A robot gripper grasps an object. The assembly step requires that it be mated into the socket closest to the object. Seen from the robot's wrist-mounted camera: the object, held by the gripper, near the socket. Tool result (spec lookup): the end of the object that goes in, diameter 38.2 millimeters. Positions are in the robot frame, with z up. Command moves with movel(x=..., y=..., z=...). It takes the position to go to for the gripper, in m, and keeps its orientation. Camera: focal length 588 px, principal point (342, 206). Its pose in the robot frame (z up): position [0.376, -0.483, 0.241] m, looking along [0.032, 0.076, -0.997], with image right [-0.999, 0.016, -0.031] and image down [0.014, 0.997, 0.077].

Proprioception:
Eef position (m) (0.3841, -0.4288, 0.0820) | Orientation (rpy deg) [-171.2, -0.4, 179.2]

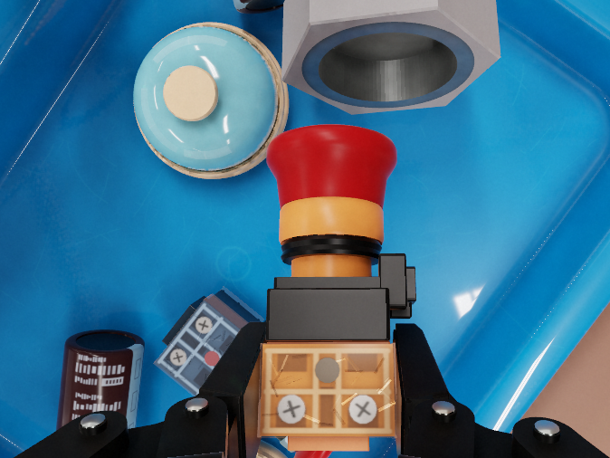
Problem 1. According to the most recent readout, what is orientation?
[-171.2, -0.4, 179.2]

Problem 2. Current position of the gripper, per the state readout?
(0.3841, -0.4288, 0.0820)

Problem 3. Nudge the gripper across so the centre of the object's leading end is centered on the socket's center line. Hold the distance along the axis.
movel(x=0.3670, y=-0.4277, z=0.0791)
